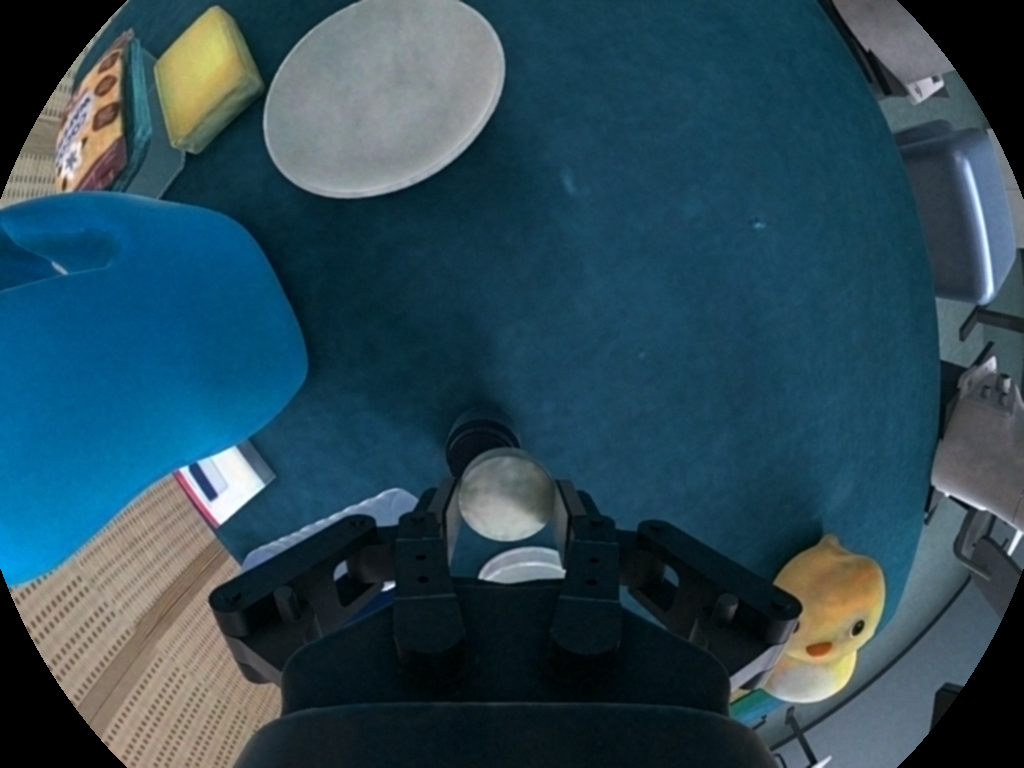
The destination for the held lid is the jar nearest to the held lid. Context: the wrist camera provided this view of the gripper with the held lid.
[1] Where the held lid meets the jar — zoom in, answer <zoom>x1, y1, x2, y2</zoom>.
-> <zoom>410, 440, 610, 640</zoom>
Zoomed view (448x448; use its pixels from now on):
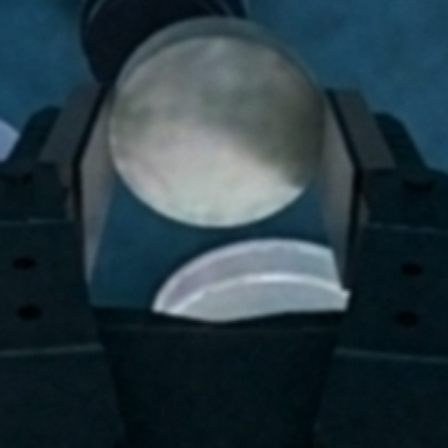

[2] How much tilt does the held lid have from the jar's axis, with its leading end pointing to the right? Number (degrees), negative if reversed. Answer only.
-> +1

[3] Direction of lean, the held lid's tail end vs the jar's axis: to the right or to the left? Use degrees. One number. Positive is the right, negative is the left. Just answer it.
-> -1

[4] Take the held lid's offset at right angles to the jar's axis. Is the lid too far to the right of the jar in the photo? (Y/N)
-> Y

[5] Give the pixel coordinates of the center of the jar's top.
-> (160, 55)

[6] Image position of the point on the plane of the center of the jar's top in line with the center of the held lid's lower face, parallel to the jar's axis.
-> (217, 49)

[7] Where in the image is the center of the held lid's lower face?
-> (217, 112)

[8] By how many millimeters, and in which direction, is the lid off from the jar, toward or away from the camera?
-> 2.6 mm toward the camera

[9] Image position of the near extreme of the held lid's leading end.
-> (225, 15)

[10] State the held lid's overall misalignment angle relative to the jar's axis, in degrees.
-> 4°
